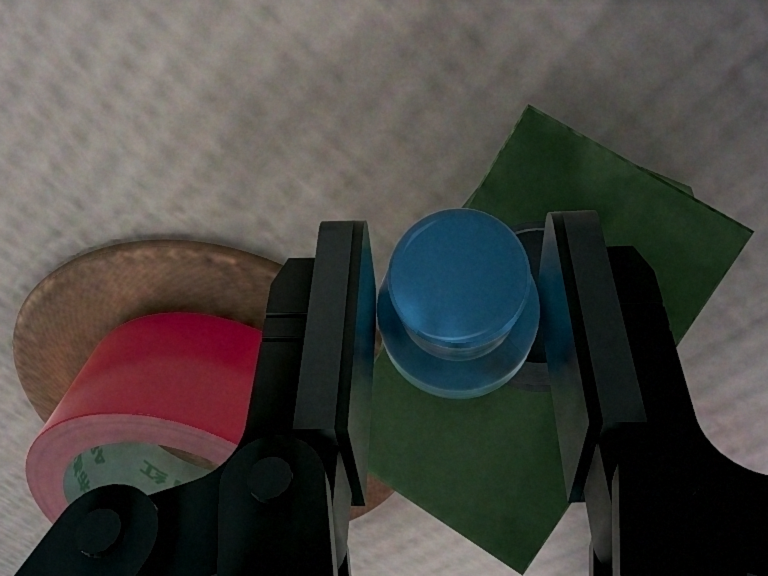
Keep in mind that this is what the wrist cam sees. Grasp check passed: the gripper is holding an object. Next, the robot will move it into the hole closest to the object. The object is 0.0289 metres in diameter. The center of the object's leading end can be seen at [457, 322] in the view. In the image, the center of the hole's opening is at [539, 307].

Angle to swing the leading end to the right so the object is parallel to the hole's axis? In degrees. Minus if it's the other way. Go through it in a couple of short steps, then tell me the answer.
Leading end at [457, 322]
30 mm back along its center line: [457, 296]
If it were straight, that would be at [435, 343]
The difference has a component of 20.9 px to the right
At about 6.61 px/mm, that's 20.9 / 6.61 = 3.2 mm
Its tail end leans asin(3.2 / 30) = 6° that way, so its leading end points to the left
Answer: 6

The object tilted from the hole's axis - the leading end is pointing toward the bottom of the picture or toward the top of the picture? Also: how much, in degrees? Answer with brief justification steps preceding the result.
Leading end at [457, 322]
30 mm back along its center line: [457, 296]
If it were straight, that would be at [435, 343]
The difference has a component of 46.8 px toward the top of the picture
At about 6.6 px/mm, that's 46.8 / 6.6 = 7.1 mm
Its tail end leans asin(7.1 / 30) = 14° that way, so its leading end points toward the bottom of the picture
Answer: down, 14°

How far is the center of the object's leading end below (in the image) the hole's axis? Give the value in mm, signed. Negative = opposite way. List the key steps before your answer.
Leading end at [457, 322], hole at [539, 307]
Gap along the axis ≈ 13.1 mm
Pushed straight in, it lands at [463, 315]
Its miss has a component of 9.8 px toward the bottom of the picture
Scale that way ≈ 4.85 px/mm
Offset = 9.8 / 4.85 = 2.0 mm
Answer: 2.0

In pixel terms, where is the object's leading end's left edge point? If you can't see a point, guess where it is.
[381, 319]

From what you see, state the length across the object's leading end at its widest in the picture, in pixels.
153 px

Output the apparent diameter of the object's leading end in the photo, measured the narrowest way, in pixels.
150 px

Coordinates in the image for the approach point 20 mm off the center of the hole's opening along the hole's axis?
[539, 317]

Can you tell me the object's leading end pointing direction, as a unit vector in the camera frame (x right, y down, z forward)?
[0.09, 0.17, 0.98]
